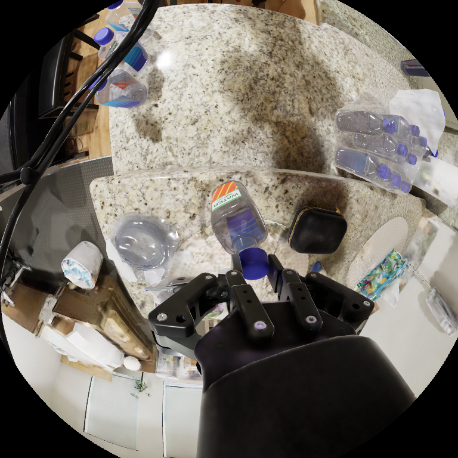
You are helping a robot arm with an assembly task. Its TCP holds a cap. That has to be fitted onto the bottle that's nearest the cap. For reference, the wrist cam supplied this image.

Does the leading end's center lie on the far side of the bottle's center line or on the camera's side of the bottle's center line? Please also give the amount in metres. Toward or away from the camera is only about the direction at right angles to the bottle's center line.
0.0001 m to the camera's side

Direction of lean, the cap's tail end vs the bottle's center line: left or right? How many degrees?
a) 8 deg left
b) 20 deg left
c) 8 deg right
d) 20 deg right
a

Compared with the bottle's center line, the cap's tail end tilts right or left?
left

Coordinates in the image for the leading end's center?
(252, 258)

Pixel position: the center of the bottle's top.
(248, 254)

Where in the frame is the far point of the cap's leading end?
(255, 267)

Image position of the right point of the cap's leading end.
(267, 254)

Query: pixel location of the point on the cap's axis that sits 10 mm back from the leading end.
(253, 265)

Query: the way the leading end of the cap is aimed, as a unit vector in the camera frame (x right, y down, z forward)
[-0.01, -0.63, 0.77]

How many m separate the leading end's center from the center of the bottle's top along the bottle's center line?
0.0077 m

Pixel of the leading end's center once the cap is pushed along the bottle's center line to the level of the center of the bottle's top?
(250, 253)

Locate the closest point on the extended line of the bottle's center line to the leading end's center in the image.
(249, 258)
